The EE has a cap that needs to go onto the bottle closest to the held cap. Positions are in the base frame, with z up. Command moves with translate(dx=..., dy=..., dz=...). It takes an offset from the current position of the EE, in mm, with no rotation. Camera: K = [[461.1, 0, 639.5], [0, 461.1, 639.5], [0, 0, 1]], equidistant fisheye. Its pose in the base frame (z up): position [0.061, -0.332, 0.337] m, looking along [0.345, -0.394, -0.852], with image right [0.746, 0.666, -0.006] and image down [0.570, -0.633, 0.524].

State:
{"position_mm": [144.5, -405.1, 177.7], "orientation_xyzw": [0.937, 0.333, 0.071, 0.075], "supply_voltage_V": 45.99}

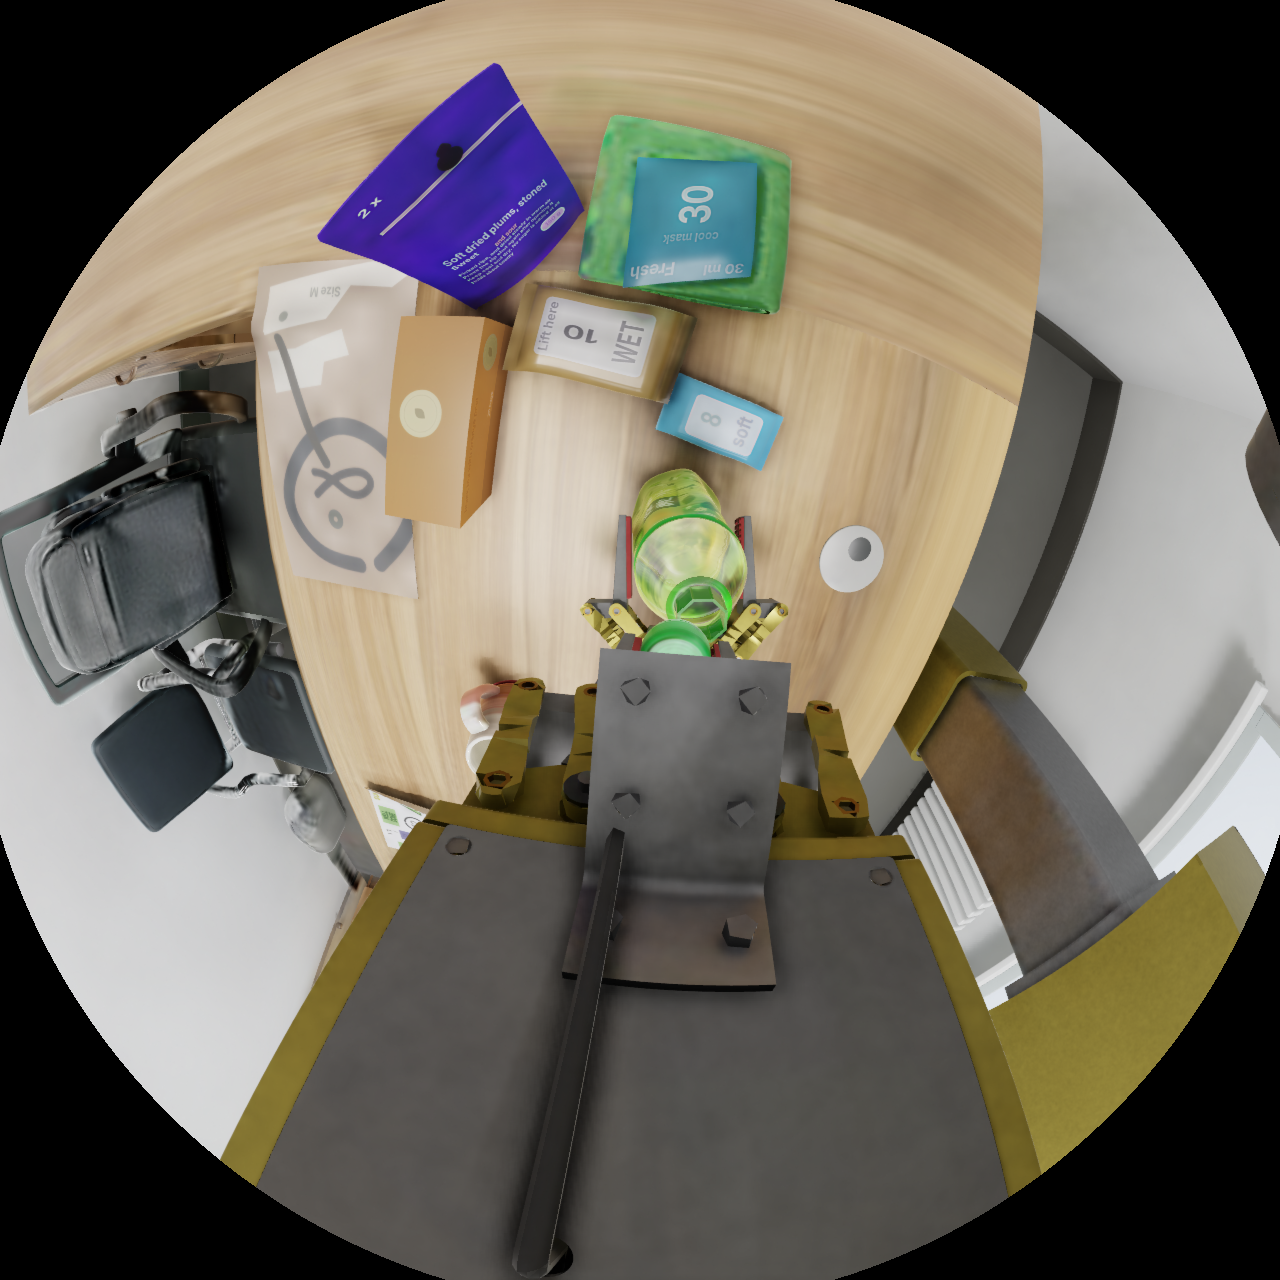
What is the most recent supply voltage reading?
45.99 V
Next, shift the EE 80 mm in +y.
translate(dx=0.0, dy=80.0, dz=0.0)
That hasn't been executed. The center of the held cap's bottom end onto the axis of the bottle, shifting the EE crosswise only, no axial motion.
translate(dx=5.2, dy=13.3, dz=0.0)
